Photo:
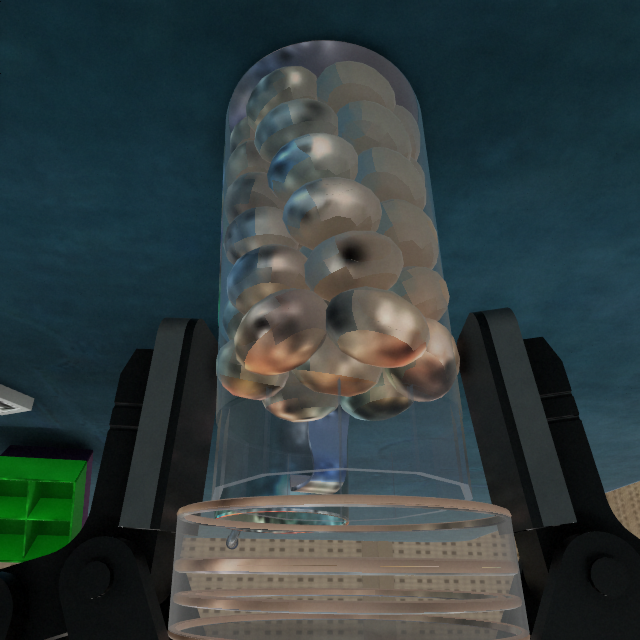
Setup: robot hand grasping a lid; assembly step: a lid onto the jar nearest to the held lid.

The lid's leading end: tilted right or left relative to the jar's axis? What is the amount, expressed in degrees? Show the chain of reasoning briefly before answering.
Leading end at [342, 513]
10 mm back along its center line: [342, 578]
If it were straight, that would be at [343, 578]
The difference has a component of 0.8 px left
At about 6.14 px/mm, that's 0.8 / 6.14 = 0.1 mm
Its tail end leans asin(0.1 / 10) = 1° that way, so its leading end points right
=> right, 1°
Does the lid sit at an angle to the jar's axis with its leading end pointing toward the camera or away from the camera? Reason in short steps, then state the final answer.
Leading end at [342, 513]
10 mm back along its center line: [342, 578]
If it were straight, that would be at [343, 578]
The difference has a component of 0.4 px away from the camera
At about 0.46 px/mm, that's 0.4 / 0.46 = 0.9 mm
Its tail end leans asin(0.9 / 10) = 5° that way, so its leading end points toward the camera
=> toward
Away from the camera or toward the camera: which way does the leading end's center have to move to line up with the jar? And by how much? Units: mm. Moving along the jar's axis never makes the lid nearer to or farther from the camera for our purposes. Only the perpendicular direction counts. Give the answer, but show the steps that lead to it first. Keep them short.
Leading end at [342, 513], jar at [341, 500]
Gap along the axis ≈ 3.9 mm
Pushed straight on, it lands at [341, 490]
Its miss has a component of 9.8 px toward the camera
Scale that way ≈ 1.13 px/mm
Offset = 9.8 / 1.13 = 8.7 mm
=> away, 8.7 mm
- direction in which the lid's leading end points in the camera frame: [0.01, -0.91, 0.41]
